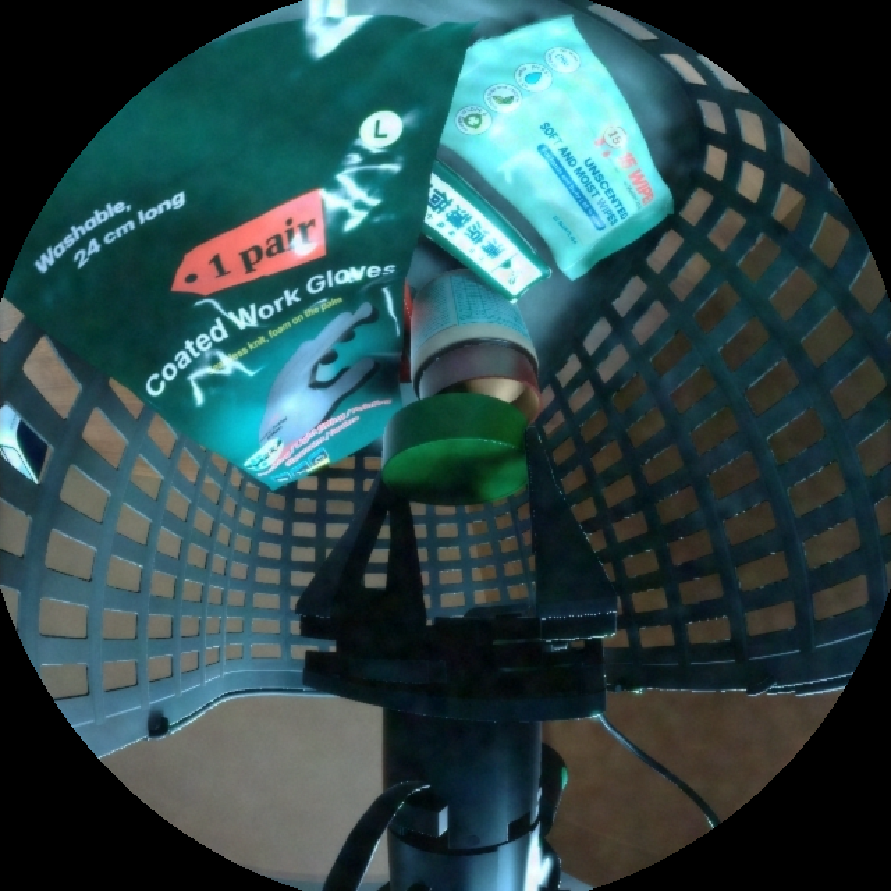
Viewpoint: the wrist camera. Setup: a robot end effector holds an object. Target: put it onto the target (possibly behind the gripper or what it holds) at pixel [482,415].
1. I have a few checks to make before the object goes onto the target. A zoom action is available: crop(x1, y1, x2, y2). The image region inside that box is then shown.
crop(210, 240, 550, 580)
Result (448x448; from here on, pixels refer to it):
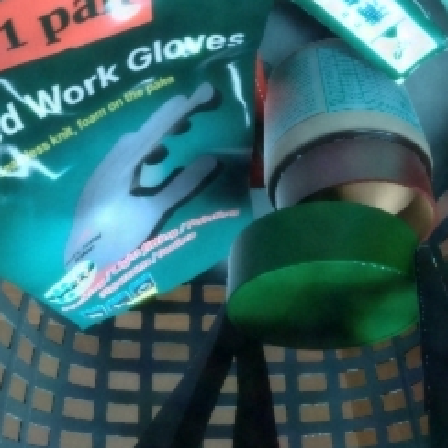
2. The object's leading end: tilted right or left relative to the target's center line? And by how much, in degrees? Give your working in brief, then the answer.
Leading end at (325,263)
20 mm back along its center line: (327,314)
If it were straight, that would be at (331,315)
The difference has a component of 3.1 px left
At about 3.04 px/mm, that's 3.1 / 3.04 = 1.0 mm
Its tail end leans asin(1.0 / 20) = 3° that way, so its leading end points right
=> 3° right
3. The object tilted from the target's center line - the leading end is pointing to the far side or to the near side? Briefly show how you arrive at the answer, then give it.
Leading end at (325,263)
20 mm back along its center line: (327,314)
If it were straight, that would be at (331,315)
The difference has a component of 1.4 px to the near side
At about 1.12 px/mm, that's 1.4 / 1.12 = 1.2 mm
Its tail end leans asin(1.2 / 20) = 3° that way, so its leading end points to the far side
=> far side
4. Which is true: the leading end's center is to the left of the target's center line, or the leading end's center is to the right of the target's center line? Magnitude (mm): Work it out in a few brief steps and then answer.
Leading end at (325,263), target at (359,230)
Gap along the axis ≈ 11.6 mm
Pushed straight on, it lands at (321,235)
Its miss has a component of 38.1 px left
Scale that way ≈ 2.75 px/mm
Offset = 38.1 / 2.75 = 13.9 mm
=> 13.9 mm left
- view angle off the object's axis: 58°
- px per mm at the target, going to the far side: 1.5
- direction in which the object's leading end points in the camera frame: [-0.03, -0.86, 0.52]
